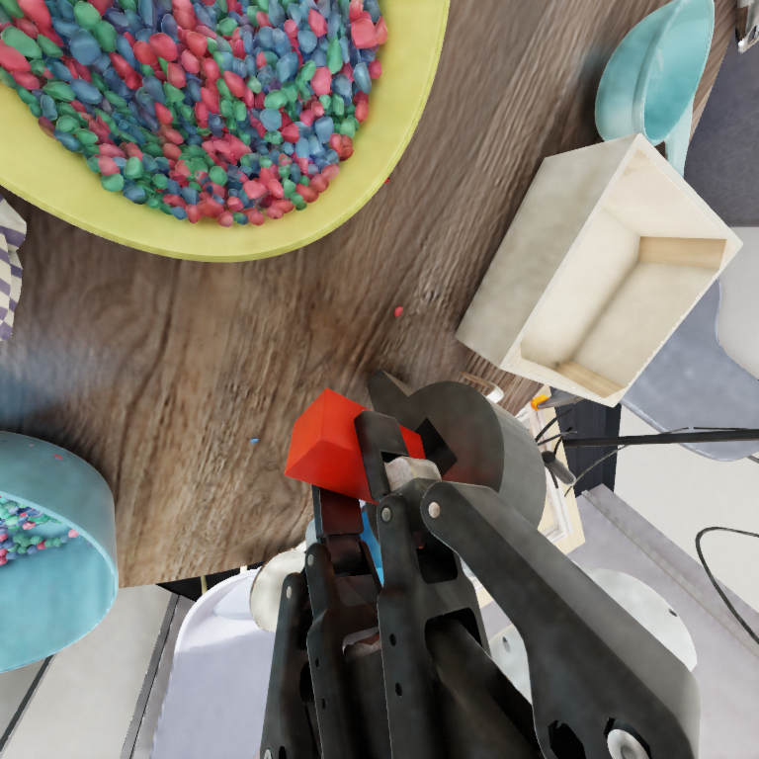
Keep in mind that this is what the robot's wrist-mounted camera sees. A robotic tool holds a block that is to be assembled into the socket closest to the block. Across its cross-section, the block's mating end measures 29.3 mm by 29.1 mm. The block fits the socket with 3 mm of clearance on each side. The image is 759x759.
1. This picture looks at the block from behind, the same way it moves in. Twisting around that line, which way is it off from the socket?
Clockwise.

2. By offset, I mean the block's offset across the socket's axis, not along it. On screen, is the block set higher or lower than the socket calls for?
lower

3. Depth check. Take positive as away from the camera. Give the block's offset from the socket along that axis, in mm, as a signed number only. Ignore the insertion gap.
+4.0

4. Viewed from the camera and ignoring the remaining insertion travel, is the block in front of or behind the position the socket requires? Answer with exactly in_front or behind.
behind
